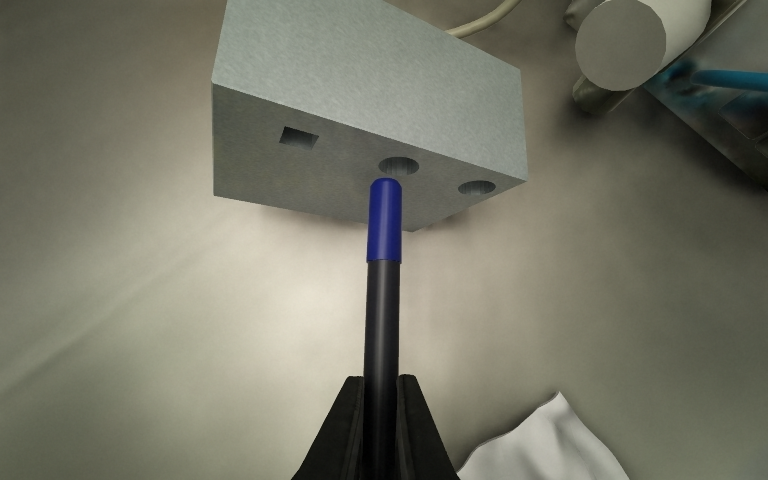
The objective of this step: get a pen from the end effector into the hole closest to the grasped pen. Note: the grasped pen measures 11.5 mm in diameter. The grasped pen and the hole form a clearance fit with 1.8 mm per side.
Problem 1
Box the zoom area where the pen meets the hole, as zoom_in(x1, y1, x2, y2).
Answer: zoom_in(240, 70, 490, 320)
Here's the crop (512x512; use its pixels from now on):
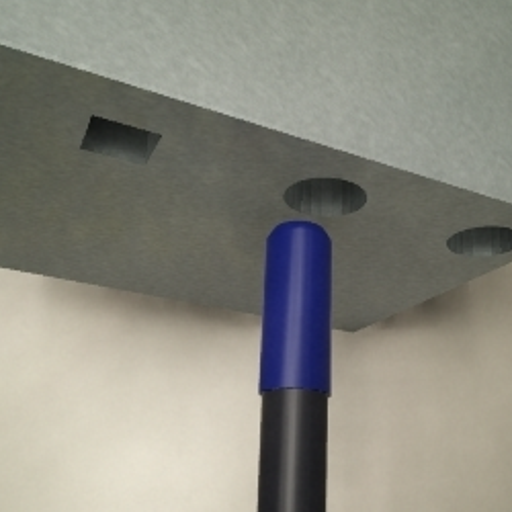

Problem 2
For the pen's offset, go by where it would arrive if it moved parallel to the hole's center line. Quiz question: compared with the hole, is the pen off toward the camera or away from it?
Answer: Toward it
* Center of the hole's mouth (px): (325, 198)
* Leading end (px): (299, 232)
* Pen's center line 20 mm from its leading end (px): (296, 346)
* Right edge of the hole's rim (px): (367, 199)
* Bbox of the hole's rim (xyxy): [283, 177, 367, 216]
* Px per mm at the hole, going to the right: 5.6
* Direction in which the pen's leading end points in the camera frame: [0.03, -0.97, 0.26]
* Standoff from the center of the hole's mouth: 9 mm
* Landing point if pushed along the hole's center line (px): (301, 183)
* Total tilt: 1°
